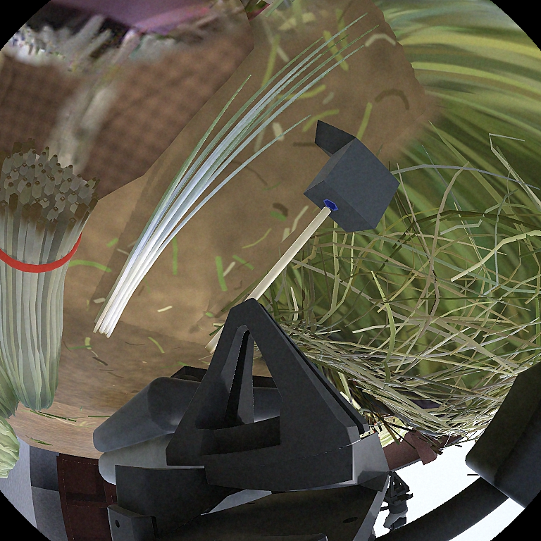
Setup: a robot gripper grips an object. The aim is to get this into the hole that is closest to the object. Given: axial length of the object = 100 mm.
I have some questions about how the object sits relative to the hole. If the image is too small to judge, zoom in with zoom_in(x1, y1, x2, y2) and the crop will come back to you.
zoom_in(270, 160, 370, 260)
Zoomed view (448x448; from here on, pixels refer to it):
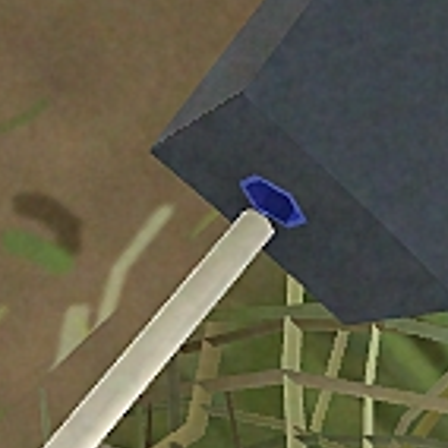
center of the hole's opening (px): [272, 201]
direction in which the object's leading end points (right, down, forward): [0.64, -0.75, 0.14]
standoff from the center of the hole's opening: 0.003 m
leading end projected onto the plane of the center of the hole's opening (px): [272, 202]
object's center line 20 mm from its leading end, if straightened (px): [173, 345]
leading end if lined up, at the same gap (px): [258, 222]
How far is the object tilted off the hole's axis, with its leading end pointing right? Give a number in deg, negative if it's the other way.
5
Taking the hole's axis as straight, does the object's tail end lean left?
yes
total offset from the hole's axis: 0.000 m
